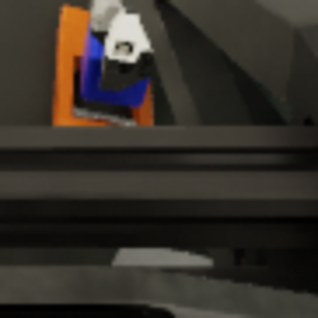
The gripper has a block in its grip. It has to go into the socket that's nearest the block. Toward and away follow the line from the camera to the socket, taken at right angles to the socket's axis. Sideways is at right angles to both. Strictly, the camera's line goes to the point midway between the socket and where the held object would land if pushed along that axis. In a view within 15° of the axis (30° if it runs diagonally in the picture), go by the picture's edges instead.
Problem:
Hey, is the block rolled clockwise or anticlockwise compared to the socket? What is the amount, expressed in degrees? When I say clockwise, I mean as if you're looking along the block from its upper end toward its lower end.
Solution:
0 deg
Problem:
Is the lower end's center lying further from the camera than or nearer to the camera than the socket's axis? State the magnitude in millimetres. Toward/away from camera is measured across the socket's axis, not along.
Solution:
Can't tell exactly from this view: probably between 13.0 mm nearer and 1.0 mm further. A closer look or another angle would help.
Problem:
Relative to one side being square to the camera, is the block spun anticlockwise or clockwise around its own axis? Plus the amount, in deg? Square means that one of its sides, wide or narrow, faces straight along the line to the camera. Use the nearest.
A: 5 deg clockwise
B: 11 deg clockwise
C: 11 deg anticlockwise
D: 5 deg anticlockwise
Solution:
C
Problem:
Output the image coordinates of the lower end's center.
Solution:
[110, 82]
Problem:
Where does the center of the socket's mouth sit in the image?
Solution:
[105, 91]
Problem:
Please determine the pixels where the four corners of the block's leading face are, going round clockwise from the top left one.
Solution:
[82, 57], [138, 65], [140, 109], [81, 100]
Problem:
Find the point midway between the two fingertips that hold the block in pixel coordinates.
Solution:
[110, 60]
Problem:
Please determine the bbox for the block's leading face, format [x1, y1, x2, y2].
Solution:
[81, 57, 140, 109]
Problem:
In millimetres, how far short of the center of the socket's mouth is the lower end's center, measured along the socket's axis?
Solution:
Unclear at this size: roughly 0 to 24 mm. A closer look would settle it.
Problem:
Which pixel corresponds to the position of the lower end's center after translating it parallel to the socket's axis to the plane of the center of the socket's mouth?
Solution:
[106, 93]
